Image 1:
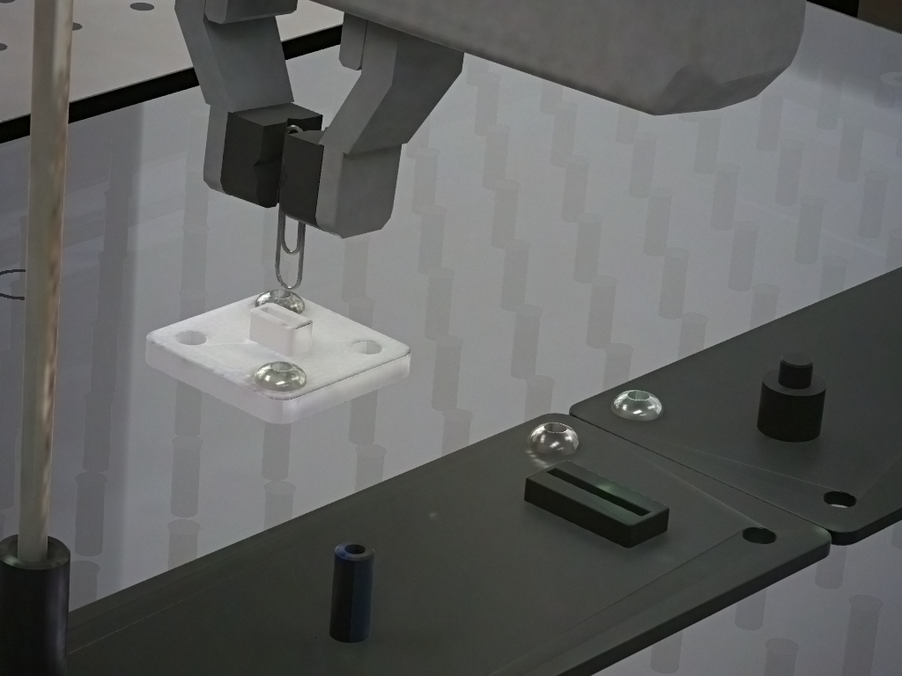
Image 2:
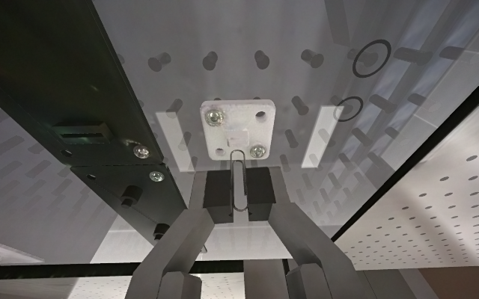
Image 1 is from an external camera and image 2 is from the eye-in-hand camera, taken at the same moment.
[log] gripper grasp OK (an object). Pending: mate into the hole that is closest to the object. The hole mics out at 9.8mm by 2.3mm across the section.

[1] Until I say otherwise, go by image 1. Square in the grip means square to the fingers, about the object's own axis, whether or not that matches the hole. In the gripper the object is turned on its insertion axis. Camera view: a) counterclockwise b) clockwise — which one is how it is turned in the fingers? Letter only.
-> b

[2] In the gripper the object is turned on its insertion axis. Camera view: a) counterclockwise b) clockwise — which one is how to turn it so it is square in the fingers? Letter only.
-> a

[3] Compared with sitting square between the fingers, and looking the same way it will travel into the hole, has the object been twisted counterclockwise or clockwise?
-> clockwise

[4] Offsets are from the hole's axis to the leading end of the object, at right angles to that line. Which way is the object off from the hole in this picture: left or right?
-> right

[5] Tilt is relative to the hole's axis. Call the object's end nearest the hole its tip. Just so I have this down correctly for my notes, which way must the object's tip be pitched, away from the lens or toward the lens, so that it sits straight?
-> Away

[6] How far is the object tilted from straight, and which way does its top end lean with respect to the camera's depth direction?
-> 2 degrees, top end away from the camera

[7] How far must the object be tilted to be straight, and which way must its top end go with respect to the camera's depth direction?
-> 2 degrees, top end toward the camera
